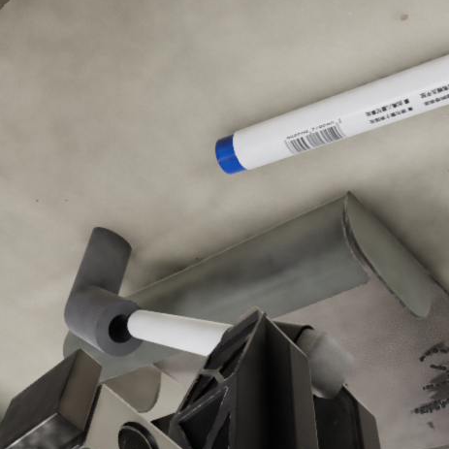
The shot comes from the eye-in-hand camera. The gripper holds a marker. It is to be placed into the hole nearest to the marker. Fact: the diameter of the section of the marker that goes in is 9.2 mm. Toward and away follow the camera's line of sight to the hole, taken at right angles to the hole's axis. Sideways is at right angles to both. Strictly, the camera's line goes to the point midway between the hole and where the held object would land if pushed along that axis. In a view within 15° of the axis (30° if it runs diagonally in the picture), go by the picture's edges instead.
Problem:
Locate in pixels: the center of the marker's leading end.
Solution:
[134, 322]
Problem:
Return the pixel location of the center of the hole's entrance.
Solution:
[121, 328]
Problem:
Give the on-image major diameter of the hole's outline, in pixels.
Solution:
30 px
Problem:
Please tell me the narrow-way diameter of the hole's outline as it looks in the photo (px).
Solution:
26 px
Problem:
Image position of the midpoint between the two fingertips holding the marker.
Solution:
[272, 334]
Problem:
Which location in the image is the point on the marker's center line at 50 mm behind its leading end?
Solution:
[199, 336]
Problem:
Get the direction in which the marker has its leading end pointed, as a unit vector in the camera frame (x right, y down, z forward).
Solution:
[-0.48, 0.12, 0.87]
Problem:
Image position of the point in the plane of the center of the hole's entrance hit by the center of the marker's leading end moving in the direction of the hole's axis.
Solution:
[131, 321]
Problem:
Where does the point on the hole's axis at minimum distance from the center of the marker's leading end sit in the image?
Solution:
[125, 330]
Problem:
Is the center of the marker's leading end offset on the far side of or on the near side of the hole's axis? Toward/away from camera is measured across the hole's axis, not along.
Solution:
Far side
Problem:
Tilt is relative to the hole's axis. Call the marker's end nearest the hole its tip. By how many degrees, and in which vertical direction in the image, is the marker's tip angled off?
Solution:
5° down
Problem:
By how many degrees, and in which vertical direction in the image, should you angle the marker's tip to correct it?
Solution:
5° up
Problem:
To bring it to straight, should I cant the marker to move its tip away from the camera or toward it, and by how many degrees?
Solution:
Tip toward the camera, 6°
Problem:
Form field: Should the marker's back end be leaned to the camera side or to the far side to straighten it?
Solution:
The back end should be leaned 6° to the far side.
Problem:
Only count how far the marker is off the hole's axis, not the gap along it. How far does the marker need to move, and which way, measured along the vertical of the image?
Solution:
3.6 mm toward the bottom
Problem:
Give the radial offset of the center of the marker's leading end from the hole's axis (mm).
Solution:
4.1 mm
